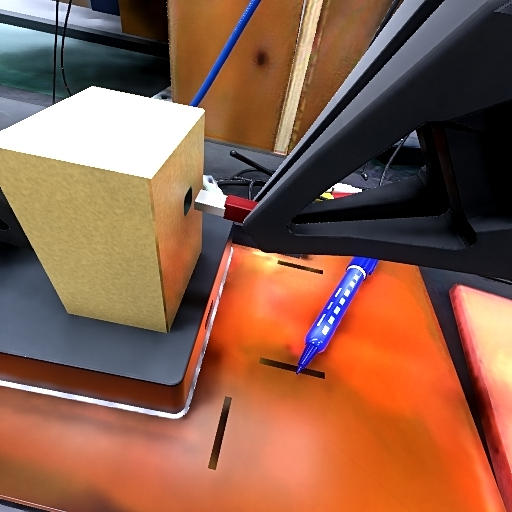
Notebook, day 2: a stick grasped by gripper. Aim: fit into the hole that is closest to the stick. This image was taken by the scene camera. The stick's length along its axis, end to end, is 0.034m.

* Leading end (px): (197, 199)
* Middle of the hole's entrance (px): (188, 201)
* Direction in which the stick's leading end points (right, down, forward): [-0.97, -0.24, -0.05]
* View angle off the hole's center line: 76 degrees
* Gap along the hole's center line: 2.5 mm
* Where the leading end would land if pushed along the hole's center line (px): (190, 197)
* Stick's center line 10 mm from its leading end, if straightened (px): (225, 204)

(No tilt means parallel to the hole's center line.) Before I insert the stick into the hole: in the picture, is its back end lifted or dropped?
Dropped

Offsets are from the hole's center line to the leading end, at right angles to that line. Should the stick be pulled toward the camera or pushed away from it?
pulled

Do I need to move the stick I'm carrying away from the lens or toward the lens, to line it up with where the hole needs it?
I need to move it toward the lens.

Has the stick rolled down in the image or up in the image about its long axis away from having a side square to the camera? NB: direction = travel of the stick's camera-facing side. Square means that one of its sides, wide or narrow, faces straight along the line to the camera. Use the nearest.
Down

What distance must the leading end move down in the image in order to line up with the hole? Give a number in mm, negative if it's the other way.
1.3

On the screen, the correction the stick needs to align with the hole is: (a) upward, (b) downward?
(b) downward
